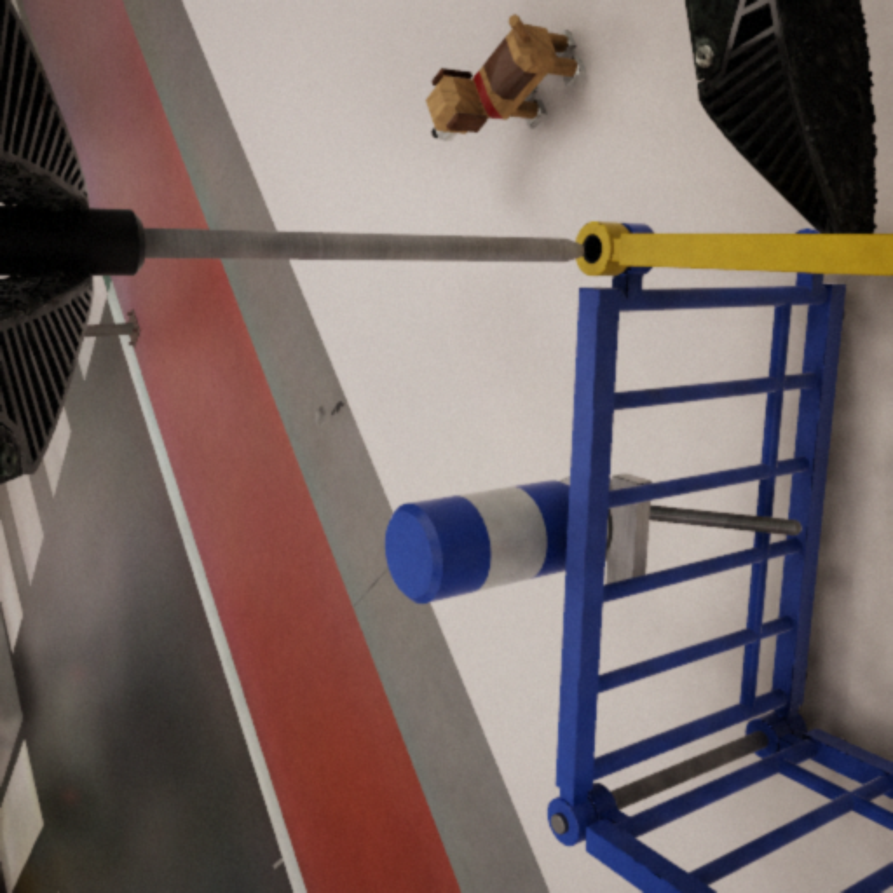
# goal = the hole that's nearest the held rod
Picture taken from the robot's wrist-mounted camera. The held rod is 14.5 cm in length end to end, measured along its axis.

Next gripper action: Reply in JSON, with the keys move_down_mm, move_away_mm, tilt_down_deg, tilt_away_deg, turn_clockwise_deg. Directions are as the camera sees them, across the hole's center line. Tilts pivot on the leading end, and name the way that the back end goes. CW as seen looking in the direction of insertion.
{"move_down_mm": -0.4, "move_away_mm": 2.3, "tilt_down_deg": 0, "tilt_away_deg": -5, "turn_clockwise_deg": 0}
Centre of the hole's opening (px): (591, 248)
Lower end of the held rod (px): (580, 250)
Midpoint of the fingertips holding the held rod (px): (56, 241)
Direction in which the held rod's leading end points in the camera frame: [0.87, -0.08, 0.48]
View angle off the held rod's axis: 53 degrees
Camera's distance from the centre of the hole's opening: 26.7 cm
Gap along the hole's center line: 0.0061 m
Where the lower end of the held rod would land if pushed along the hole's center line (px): (597, 250)
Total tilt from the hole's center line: 6 degrees
